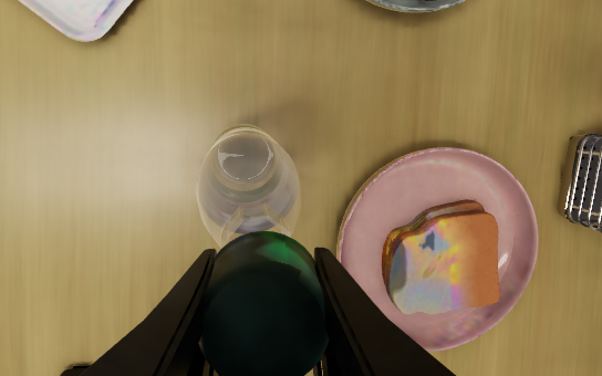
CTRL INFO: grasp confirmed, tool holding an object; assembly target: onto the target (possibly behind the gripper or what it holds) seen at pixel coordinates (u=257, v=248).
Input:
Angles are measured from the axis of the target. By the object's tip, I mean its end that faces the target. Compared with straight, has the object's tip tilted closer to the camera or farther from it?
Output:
Farther from the camera.
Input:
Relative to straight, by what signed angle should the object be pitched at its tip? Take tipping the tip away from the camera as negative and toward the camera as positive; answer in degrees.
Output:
+2°
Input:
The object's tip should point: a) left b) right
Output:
a
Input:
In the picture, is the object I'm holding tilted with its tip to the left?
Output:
No
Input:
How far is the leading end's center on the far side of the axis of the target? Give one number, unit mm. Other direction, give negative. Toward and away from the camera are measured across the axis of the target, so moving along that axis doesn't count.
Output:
0.0
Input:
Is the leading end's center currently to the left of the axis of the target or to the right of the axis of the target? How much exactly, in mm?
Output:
0.1 mm right
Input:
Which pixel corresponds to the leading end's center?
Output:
(263, 287)
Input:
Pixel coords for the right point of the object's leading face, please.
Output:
(320, 278)
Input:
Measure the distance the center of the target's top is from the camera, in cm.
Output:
12.3 cm
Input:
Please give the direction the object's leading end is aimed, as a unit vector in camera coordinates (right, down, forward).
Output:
[-0.04, -0.07, 1.00]
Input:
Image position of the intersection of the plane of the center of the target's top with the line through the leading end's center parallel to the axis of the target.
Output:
(257, 248)
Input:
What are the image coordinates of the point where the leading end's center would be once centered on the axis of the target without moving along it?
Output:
(262, 287)
